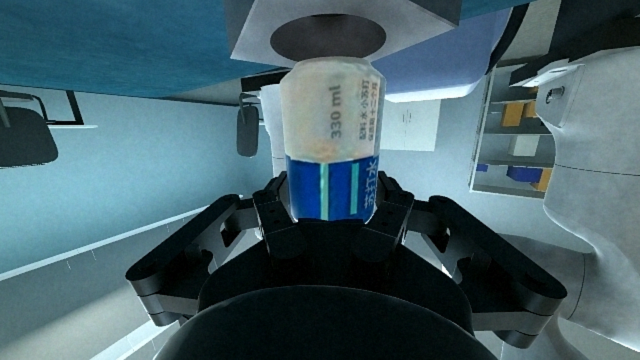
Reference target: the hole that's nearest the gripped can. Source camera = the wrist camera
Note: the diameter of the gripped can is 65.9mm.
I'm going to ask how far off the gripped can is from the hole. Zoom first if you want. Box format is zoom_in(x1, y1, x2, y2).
zoom_in(130, 0, 460, 330)
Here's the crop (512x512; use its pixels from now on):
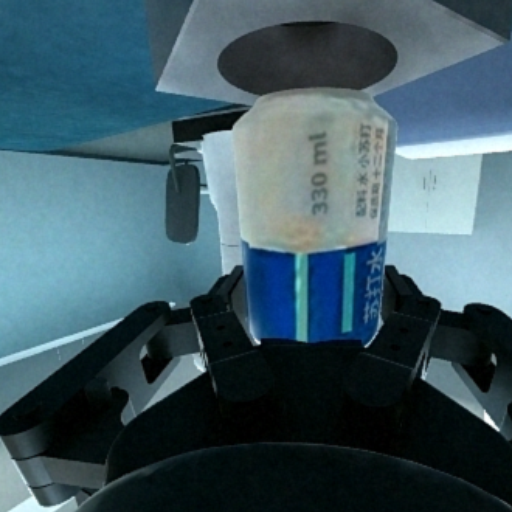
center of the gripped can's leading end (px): (313, 102)
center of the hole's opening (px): (306, 71)
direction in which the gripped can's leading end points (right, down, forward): [-0.02, -0.94, -0.35]
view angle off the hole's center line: 70.0°
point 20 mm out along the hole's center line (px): (306, 128)
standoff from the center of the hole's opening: 10.3 mm
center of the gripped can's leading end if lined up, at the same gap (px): (306, 101)
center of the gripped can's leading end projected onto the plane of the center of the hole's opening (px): (313, 72)

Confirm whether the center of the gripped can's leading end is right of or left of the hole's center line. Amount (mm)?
right, 2.8 mm

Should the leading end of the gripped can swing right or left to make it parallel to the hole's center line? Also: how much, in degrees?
left, 0.4°

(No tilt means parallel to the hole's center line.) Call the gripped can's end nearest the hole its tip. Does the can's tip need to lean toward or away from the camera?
It needs to lean away from the camera.

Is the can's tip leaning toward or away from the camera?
It's leaning toward the camera.

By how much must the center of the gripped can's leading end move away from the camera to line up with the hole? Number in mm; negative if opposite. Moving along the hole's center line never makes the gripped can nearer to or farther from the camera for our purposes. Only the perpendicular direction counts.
-1.4
